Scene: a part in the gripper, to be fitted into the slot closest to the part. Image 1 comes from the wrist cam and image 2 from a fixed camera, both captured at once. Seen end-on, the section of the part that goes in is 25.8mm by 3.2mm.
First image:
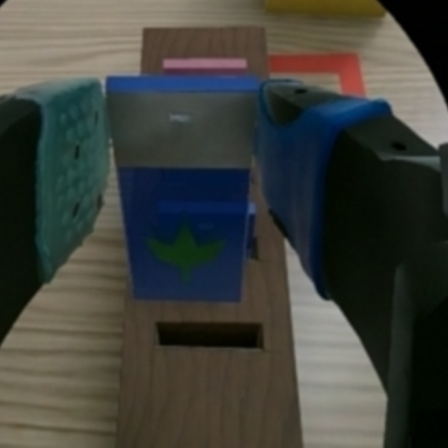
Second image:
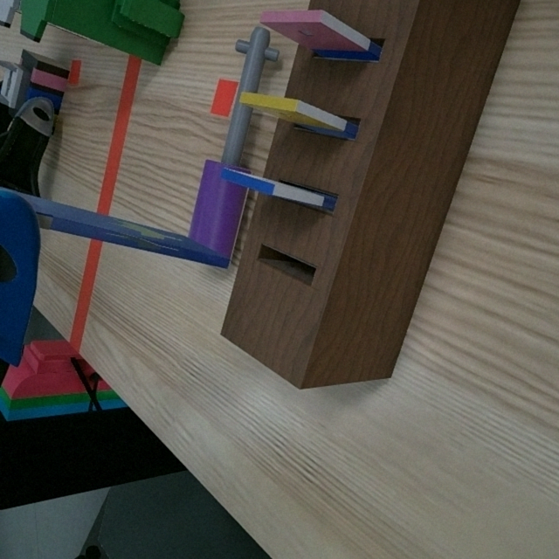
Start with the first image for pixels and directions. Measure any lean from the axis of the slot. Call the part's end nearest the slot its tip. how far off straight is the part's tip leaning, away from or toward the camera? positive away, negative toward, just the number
-5.9°

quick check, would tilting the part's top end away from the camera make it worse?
yes

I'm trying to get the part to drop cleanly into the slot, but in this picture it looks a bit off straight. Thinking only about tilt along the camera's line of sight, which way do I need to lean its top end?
Toward the camera

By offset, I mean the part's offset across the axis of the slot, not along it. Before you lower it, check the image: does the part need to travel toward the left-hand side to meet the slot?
No

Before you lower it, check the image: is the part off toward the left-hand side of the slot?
Yes

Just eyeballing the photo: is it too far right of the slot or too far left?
It's too far left.
